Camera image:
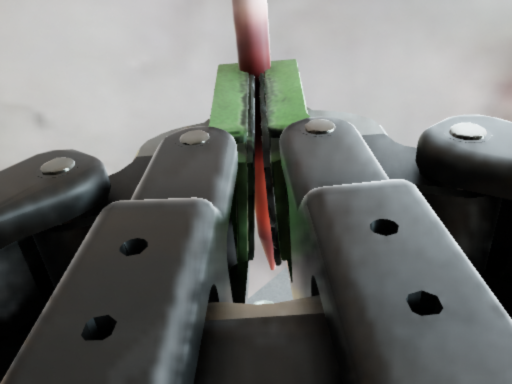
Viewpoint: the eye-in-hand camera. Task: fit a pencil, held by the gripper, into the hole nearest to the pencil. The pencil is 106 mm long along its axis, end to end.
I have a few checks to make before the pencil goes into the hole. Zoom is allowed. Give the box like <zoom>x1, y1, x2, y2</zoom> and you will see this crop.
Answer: <zoom>140, 154, 370, 384</zoom>
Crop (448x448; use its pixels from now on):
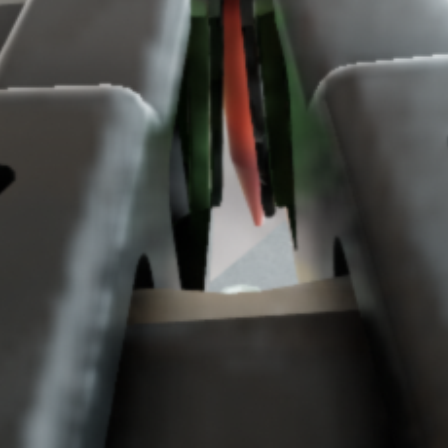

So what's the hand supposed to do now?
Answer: Swing the pencil's tail end 8 degrees right and 4 degrees away from the camera, pivoting on its leading end. Shift the pencil 0.0043 m away from the camera. Then slide it straight in.

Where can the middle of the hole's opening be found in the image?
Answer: (243, 310)

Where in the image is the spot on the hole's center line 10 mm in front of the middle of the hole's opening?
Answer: (247, 277)

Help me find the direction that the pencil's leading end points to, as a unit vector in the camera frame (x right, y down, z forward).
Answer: [0.08, 0.75, 0.66]

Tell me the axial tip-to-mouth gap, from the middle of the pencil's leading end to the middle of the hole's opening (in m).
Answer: 0.0291 m

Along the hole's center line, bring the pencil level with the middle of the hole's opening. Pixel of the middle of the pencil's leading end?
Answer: (244, 330)

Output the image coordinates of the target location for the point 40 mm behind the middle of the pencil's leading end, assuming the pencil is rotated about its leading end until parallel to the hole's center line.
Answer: (285, 28)
